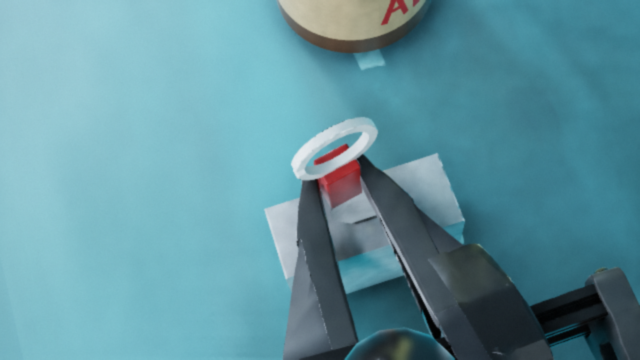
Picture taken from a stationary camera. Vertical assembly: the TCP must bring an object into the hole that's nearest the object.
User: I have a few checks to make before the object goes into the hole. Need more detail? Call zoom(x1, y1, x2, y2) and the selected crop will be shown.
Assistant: zoom(260, 80, 460, 280)
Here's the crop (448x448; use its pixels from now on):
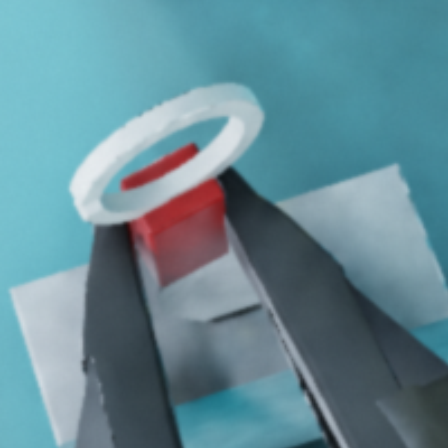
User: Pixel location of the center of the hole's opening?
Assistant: [241, 279]
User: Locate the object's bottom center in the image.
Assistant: [181, 245]
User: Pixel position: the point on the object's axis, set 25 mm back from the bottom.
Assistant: [173, 194]
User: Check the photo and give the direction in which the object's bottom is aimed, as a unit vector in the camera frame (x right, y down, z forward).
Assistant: [0.07, 0.33, 0.94]
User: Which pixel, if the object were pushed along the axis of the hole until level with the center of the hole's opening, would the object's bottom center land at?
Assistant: [182, 250]
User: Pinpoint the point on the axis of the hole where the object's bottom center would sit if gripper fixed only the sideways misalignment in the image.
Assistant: [240, 273]
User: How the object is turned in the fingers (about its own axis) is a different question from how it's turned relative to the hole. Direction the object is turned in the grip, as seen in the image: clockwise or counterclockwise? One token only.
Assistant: counterclockwise
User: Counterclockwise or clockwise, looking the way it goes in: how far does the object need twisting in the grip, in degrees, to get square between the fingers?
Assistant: clockwise, 9 degrees
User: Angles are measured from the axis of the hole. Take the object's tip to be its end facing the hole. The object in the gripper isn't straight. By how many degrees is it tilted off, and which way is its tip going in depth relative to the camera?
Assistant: 2°, tip away from the camera
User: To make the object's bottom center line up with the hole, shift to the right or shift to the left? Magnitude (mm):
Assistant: 9.4 mm right
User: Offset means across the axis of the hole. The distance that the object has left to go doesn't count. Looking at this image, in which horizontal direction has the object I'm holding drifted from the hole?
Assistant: To the left.
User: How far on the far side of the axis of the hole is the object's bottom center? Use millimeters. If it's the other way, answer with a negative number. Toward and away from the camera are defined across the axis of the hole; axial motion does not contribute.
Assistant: 6.3
